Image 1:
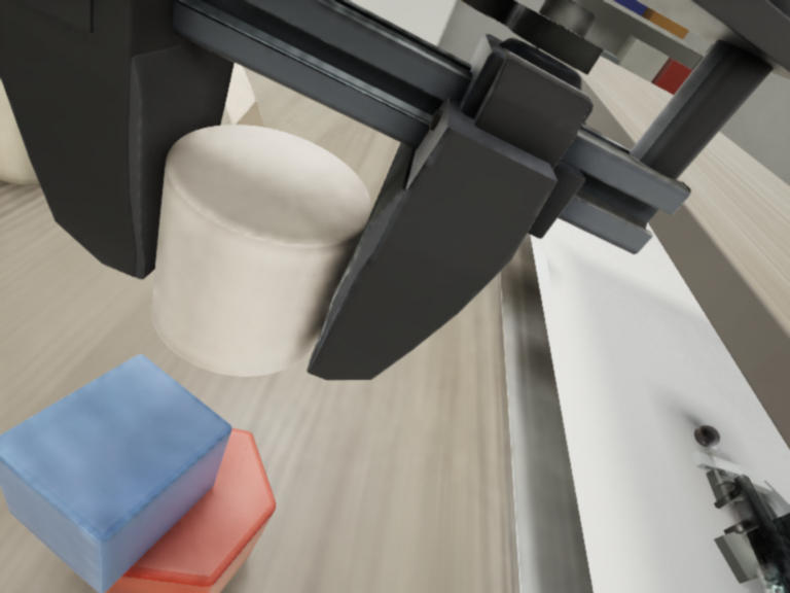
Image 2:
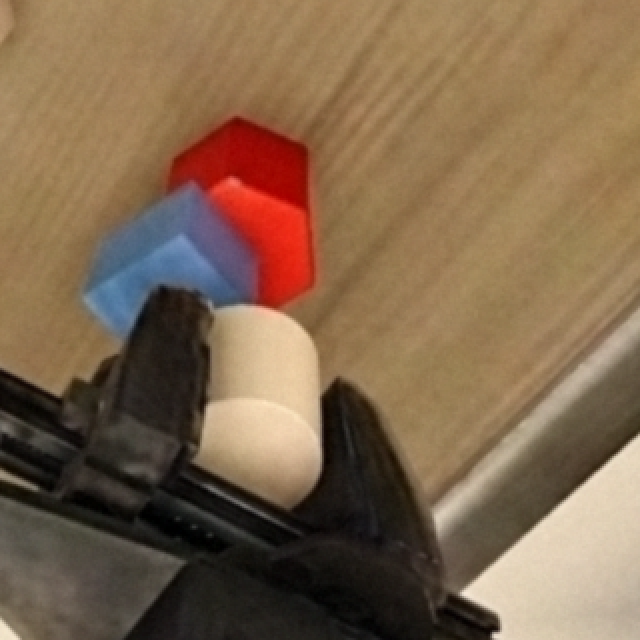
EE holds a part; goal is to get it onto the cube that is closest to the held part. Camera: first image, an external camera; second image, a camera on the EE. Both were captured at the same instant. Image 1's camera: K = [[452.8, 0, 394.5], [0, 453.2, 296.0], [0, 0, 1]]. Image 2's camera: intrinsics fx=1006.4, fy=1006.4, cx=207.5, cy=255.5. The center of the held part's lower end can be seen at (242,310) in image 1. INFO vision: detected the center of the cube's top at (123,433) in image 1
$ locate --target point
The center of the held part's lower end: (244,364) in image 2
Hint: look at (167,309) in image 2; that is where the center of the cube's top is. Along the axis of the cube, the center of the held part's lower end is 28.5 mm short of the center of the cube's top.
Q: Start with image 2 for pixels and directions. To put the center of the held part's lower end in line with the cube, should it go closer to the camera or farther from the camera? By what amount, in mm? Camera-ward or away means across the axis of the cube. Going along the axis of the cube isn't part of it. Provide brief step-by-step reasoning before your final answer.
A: Image 2: leading end at (244,364), cube at (167,309)
Image 1: leading end at (242,310), cube at (123,433)
Let g be the gap along the axis, d the offset away from image 2's camera, and s the offset to the right in image 2
s ≈ 17.8 mm
In image 2 it looks 8.0 mm out along the axis: 0.55 g + 0.83 d - 0.06 s = 8.0
In image 1 it looks 19.6 mm out along the axis: 0.49 g - 0.87 d - 0.07 s = 19.6
Solving: g = 28.5 mm, d = -7.9 mm
So: Farther, 7.9 mm
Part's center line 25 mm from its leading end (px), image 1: (271,201)
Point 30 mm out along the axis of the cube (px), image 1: (126,334)
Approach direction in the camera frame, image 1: [-0.38, 0.69, 0.61]
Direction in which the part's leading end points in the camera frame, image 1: [-0.39, 0.68, 0.62]
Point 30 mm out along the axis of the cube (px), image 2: (152,388)
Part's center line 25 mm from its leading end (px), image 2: (238,447)
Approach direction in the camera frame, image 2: [0.07, -0.49, 0.87]
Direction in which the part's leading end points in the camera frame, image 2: [0.07, -0.51, 0.86]
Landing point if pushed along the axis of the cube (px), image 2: (249,290)
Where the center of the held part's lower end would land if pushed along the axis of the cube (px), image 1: (220,396)
